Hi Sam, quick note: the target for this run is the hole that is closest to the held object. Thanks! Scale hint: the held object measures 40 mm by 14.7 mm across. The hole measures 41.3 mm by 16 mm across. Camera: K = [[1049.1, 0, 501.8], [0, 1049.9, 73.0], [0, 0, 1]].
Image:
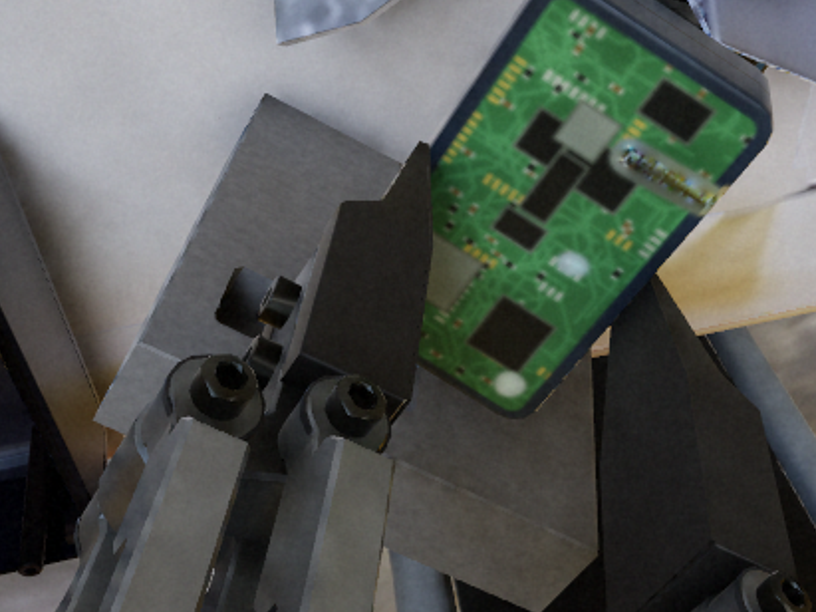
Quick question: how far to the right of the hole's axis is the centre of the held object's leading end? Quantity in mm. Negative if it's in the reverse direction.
16.2

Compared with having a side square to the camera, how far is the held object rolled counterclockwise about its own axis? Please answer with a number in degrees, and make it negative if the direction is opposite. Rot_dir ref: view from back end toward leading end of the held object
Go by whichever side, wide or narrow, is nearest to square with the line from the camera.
10.5

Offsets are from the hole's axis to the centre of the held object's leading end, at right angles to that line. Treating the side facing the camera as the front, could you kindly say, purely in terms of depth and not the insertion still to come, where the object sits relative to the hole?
In front of it

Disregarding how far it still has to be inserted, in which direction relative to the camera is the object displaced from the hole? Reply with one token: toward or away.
toward

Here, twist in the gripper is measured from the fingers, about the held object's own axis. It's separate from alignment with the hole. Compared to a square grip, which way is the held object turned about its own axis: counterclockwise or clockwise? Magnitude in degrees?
clockwise, 10.0°

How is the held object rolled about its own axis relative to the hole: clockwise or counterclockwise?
clockwise

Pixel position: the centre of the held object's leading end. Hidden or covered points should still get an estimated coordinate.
(431, 344)

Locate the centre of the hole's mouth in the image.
(324, 337)

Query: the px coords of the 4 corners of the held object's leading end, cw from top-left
(355, 264), (525, 372), (511, 428), (327, 313)

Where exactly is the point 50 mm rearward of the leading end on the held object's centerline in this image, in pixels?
(590, 136)

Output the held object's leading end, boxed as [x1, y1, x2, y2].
[327, 264, 525, 428]

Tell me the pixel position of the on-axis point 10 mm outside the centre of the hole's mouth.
(348, 303)

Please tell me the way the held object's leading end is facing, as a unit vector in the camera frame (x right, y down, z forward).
[-0.52, 0.75, 0.42]

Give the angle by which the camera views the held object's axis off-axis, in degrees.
51.4°

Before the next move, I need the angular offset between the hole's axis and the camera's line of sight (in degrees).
48.0°

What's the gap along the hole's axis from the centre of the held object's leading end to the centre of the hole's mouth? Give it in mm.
19.7 mm

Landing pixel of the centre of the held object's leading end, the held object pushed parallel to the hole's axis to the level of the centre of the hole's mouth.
(378, 413)
